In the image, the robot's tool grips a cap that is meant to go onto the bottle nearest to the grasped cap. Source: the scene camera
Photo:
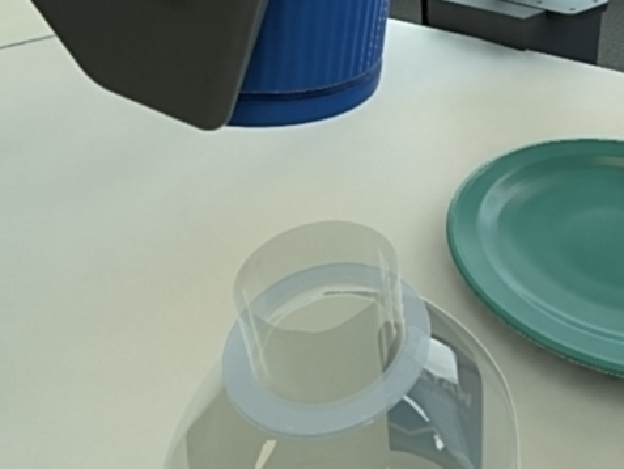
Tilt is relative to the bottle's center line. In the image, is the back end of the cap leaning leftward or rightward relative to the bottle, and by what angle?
Rightward, 11°
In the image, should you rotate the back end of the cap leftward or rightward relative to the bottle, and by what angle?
Leftward, 11°
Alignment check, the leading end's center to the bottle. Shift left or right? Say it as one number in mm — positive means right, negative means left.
3.0
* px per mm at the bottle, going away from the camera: 4.7
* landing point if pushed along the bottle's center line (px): [296, 272]
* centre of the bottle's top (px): [317, 272]
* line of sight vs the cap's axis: 66°
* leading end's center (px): [254, 64]
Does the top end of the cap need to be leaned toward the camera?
No
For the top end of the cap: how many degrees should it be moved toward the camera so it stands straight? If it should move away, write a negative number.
-5°
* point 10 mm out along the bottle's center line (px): [308, 217]
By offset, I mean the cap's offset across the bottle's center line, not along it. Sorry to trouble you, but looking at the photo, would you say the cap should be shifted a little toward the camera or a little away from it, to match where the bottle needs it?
toward
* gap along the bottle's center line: 32.7 mm
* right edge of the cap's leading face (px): [376, 66]
